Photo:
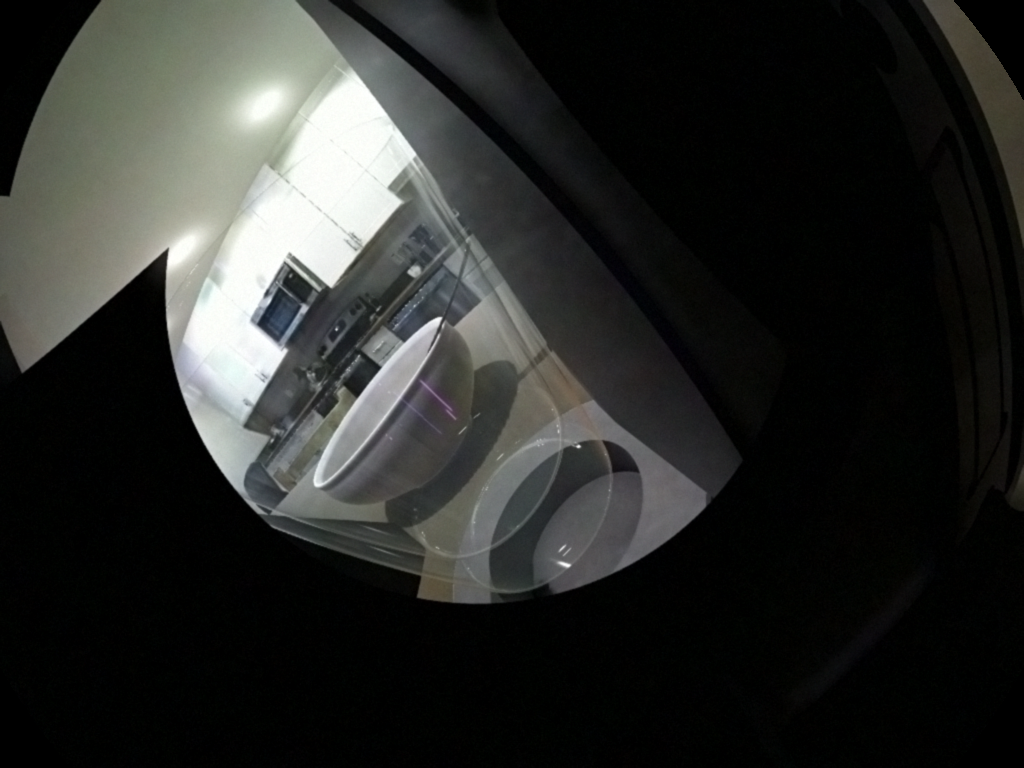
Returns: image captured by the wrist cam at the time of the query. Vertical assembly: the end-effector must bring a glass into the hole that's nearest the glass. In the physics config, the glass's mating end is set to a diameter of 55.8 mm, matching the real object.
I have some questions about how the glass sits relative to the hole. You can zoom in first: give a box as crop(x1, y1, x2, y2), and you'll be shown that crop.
crop(190, 178, 780, 768)
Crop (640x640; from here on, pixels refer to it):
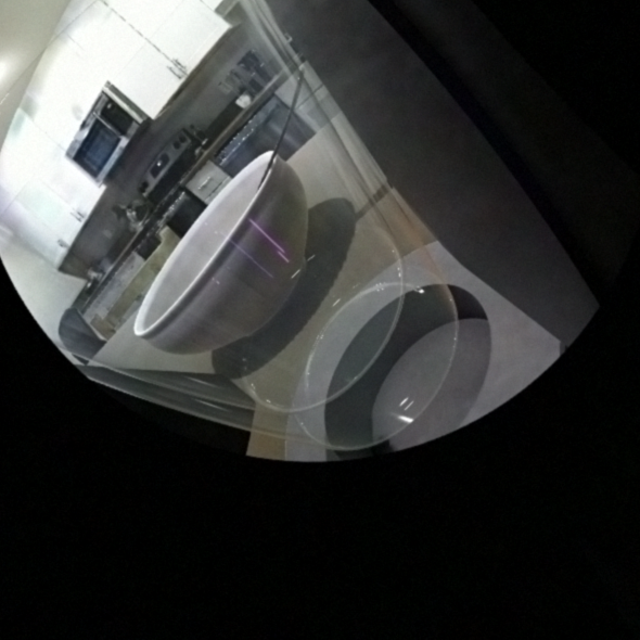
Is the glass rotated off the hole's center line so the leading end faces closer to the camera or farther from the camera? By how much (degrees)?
farther, 8°
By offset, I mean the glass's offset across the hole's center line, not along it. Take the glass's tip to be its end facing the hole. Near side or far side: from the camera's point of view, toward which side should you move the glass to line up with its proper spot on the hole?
Far side
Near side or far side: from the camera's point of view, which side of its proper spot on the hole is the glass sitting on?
Near side
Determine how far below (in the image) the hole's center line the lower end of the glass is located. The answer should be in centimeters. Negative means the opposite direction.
0.05
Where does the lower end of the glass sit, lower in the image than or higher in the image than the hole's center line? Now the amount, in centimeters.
lower, 0.05 cm
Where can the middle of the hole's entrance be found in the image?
[398, 371]
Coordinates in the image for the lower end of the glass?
[368, 353]
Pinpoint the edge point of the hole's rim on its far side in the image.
[352, 340]
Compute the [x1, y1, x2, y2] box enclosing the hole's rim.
[324, 284, 490, 472]
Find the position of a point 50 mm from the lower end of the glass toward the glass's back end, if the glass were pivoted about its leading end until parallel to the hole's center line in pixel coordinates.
[196, 225]
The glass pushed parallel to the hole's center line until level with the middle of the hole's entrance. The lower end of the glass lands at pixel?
[407, 380]
